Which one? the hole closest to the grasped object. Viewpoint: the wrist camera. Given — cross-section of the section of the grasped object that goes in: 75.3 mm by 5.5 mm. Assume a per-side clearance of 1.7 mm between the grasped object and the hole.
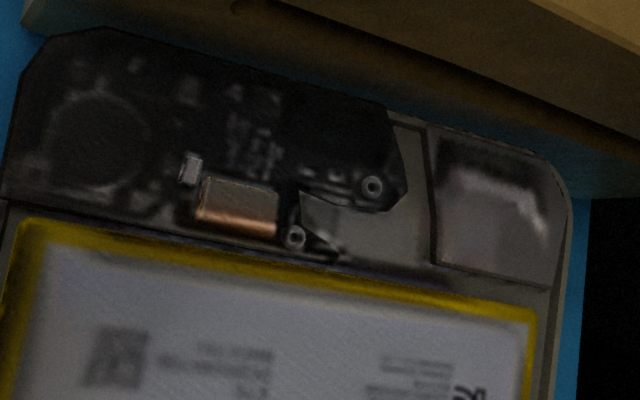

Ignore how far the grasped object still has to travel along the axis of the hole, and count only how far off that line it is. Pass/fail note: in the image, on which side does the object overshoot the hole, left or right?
Left
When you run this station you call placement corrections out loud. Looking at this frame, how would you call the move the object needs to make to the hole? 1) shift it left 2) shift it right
2
